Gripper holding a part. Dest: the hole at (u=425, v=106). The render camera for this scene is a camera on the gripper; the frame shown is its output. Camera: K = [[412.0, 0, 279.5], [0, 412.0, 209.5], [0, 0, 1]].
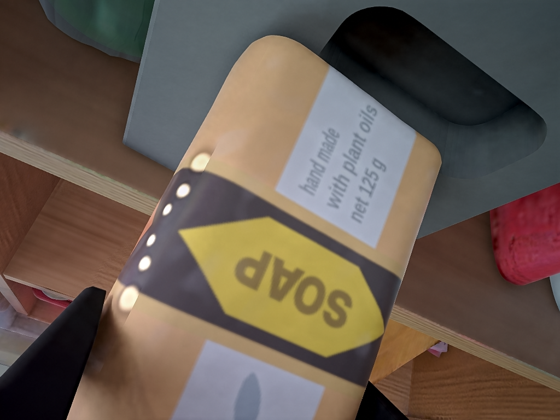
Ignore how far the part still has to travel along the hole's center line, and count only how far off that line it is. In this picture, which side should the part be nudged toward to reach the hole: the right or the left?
It should be nudged toward the right.
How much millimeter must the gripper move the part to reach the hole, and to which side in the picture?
19.0 mm to the right
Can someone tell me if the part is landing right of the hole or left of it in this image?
It's landing left of it.
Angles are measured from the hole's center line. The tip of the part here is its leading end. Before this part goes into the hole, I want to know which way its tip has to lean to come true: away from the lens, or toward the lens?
Away from the lens
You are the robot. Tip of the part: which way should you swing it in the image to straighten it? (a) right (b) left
b
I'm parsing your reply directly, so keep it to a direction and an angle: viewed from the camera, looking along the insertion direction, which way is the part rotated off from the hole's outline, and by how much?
clockwise 5.6°
